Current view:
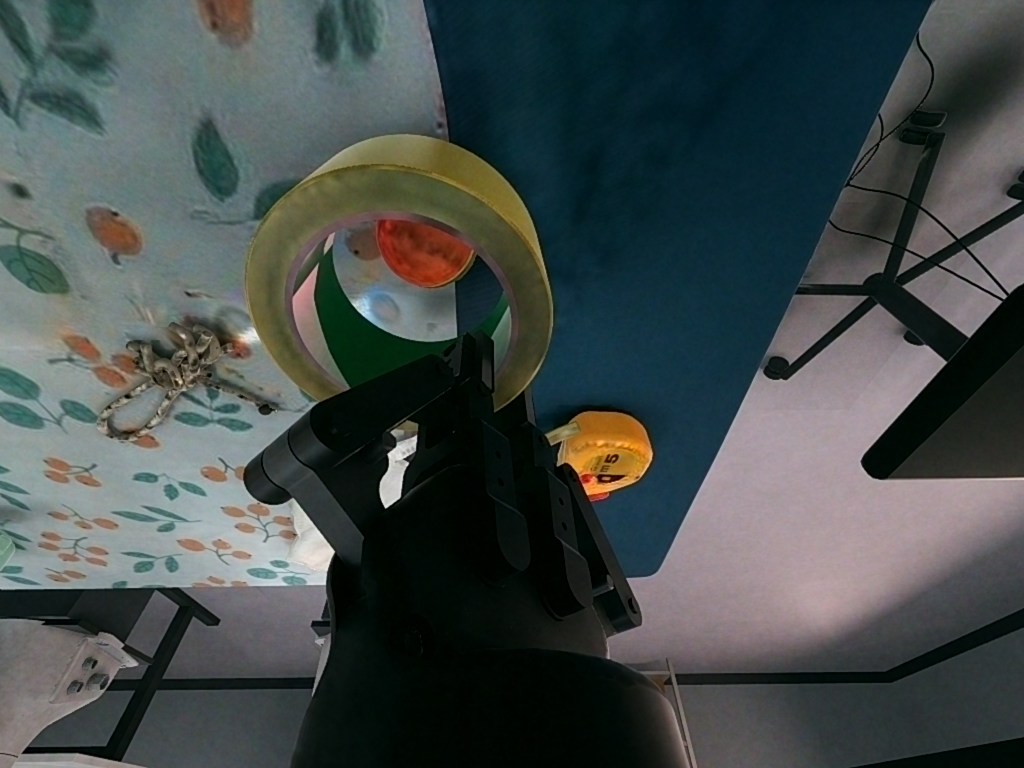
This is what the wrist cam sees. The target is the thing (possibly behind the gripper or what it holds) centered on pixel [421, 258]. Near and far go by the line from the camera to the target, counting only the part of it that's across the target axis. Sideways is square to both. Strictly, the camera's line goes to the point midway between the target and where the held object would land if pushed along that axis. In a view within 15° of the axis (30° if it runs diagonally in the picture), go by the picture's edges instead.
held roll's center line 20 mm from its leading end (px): (415,291)
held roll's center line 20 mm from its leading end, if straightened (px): (414,294)
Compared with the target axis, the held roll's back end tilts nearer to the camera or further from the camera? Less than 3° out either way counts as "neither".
nearer
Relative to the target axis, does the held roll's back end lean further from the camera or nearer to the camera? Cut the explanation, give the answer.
nearer
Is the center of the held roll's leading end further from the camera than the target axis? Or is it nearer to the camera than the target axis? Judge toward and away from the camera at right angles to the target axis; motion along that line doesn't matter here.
further
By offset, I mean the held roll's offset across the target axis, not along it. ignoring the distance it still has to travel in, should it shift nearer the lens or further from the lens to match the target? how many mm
nearer the lens, 1.6 mm
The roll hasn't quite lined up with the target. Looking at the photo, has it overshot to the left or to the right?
It has overshot to the right.
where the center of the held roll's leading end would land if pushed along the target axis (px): (423,263)
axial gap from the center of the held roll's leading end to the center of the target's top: 6.3 mm
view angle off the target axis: 29°
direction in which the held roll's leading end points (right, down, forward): [-0.04, -0.63, 0.78]
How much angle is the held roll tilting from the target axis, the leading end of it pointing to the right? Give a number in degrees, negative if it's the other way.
0
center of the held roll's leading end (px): (421,270)
